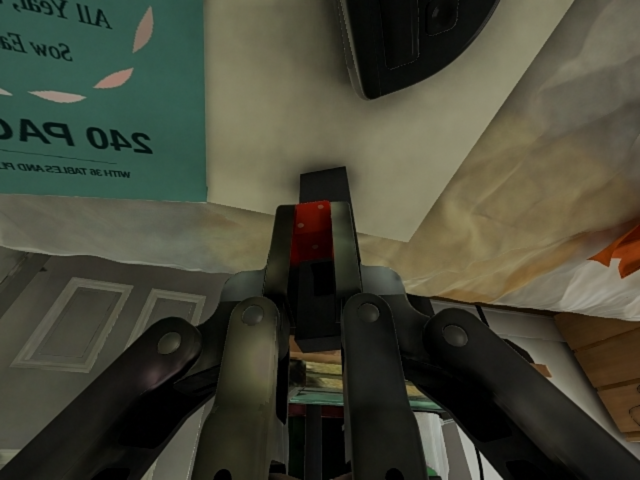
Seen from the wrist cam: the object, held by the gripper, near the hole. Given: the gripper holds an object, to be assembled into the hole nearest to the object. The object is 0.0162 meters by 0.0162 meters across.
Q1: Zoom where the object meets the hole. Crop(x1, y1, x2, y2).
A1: crop(260, 190, 380, 310)
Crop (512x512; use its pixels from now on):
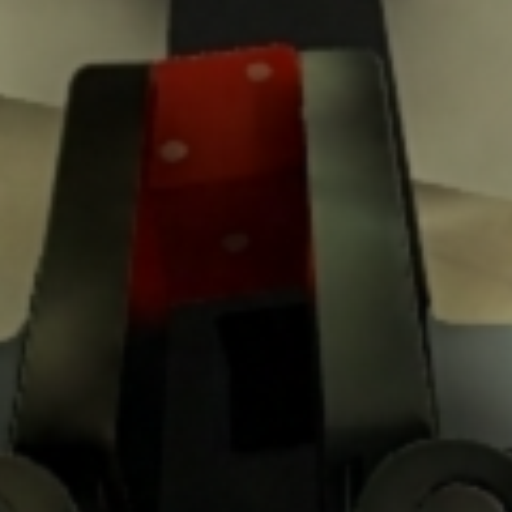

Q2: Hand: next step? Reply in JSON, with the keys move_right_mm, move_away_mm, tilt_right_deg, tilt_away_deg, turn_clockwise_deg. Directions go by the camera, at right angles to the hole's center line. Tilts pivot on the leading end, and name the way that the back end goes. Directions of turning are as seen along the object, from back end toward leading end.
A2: {"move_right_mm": 2.3, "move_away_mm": -1.9, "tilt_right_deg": -8, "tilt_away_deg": 2, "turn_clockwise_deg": 7}

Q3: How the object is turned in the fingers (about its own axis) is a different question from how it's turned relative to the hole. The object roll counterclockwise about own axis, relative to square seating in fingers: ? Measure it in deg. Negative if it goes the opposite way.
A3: 8.0

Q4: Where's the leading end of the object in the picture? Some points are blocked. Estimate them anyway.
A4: (228, 234)

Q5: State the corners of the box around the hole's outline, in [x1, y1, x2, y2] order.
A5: [211, 293, 386, 456]

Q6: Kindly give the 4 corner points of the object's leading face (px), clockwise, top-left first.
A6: (137, 185), (296, 163), (327, 287), (152, 312)

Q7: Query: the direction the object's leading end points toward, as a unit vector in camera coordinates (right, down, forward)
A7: [0.04, 0.67, 0.74]

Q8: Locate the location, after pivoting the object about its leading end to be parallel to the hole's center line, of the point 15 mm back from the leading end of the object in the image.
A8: (192, 122)

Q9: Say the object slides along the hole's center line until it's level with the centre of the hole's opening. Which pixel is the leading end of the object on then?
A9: (269, 363)

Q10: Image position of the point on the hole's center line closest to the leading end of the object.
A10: (255, 241)
